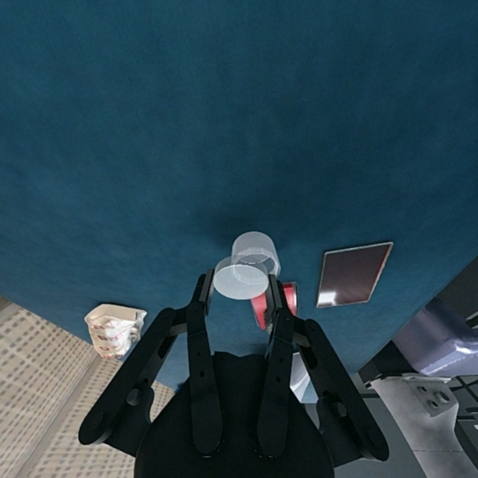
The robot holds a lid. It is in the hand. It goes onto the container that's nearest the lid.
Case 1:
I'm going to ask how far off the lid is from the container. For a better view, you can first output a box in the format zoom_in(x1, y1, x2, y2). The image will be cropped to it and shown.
zoom_in(170, 210, 300, 340)
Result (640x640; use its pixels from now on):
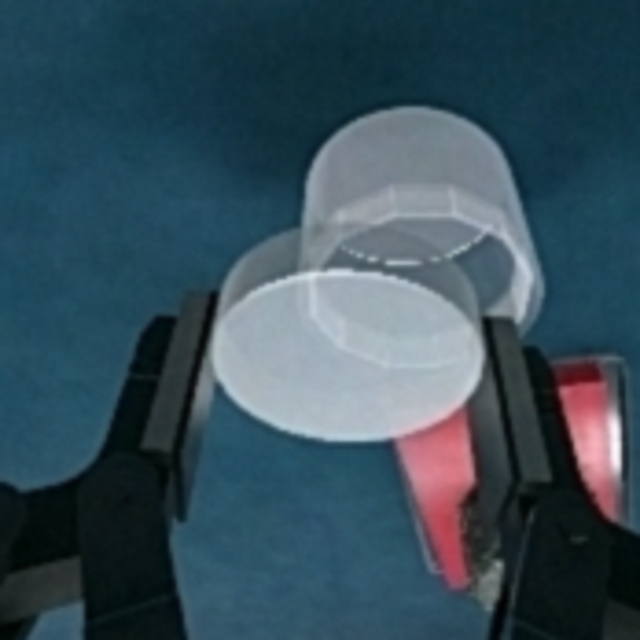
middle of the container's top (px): [419, 296]
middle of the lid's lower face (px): [348, 317]
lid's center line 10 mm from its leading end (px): [346, 356]
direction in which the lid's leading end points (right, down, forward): [0.04, -0.59, 0.81]
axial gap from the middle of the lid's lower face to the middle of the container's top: 0.3 cm
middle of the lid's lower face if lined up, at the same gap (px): [420, 307]
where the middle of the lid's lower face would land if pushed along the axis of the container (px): [348, 306]
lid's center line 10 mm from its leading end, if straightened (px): [348, 356]

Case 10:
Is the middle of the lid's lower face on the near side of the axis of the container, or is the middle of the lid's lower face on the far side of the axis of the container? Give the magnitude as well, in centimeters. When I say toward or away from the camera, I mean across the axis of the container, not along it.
far side, 0.2 cm

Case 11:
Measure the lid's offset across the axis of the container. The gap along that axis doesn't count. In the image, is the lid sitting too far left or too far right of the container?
Left

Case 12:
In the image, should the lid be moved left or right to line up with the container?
Right
